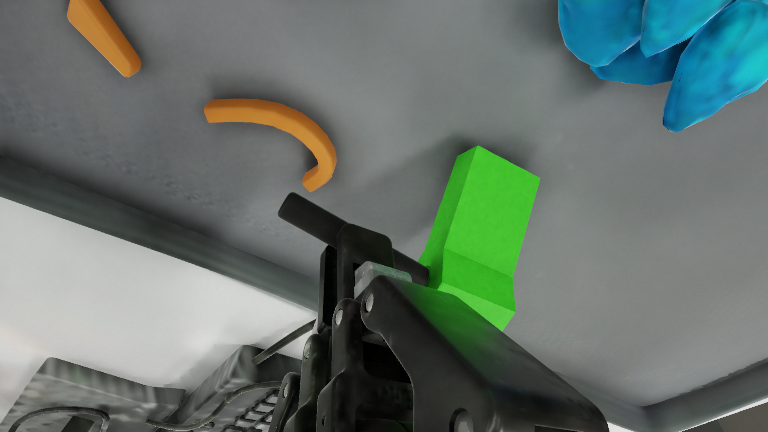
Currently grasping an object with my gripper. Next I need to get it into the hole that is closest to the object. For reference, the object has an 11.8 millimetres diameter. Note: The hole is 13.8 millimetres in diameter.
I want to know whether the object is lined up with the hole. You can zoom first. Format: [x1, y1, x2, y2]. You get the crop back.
[370, 220, 470, 320]
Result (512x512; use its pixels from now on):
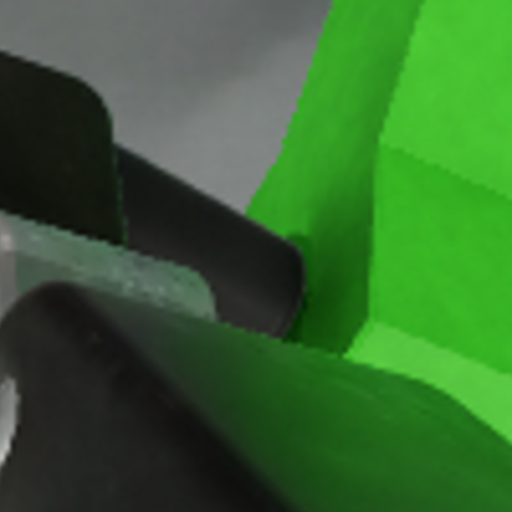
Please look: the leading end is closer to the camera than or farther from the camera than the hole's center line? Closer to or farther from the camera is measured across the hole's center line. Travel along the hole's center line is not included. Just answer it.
closer
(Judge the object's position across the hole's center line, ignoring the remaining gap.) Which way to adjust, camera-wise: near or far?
Far.
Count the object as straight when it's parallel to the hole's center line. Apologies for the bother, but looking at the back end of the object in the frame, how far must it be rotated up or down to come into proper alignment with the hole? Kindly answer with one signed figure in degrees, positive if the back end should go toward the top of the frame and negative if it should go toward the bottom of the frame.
-6.6°
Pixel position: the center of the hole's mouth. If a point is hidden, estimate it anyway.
[272, 306]
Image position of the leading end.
[275, 313]
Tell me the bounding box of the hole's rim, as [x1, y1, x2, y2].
[232, 232, 315, 382]
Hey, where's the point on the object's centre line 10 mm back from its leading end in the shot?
[176, 258]
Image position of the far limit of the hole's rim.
[244, 295]
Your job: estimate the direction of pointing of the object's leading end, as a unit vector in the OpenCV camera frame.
[0.85, 0.49, 0.20]
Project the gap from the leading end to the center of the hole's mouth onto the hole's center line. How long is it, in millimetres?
2.3 mm
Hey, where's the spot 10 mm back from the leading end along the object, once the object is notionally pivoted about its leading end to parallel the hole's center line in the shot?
[172, 271]
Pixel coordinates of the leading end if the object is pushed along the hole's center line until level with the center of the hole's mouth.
[298, 322]
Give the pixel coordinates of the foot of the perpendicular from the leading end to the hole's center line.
[250, 297]
